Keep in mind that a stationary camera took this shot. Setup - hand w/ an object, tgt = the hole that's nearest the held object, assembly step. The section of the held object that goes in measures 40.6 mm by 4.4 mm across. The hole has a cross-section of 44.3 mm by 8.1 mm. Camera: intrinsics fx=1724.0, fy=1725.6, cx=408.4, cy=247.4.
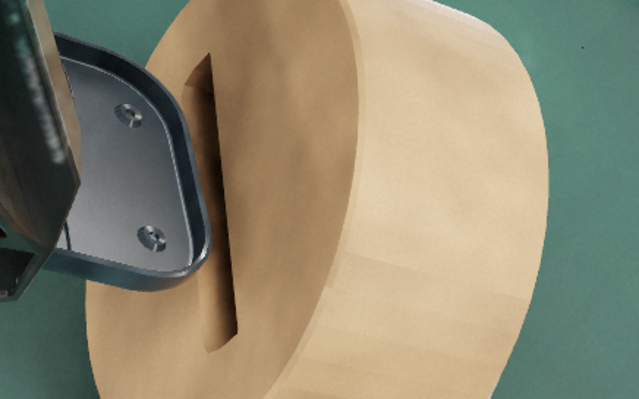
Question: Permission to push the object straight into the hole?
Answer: No. Turn the object 10° clockwise, as seen from its back end. Shift the object 1.4 mm toward the bottom of the picture. Then slide it straight in.

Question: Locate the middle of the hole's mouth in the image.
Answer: (207, 200)

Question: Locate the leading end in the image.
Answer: (192, 185)

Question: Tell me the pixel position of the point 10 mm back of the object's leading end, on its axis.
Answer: (123, 166)

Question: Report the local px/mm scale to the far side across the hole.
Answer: 3.6

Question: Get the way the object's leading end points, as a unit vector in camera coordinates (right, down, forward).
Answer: [0.80, 0.23, 0.56]

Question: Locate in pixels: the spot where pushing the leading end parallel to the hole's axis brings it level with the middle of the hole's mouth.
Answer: (213, 191)

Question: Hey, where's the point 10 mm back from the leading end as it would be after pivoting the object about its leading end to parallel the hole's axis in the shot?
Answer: (123, 166)
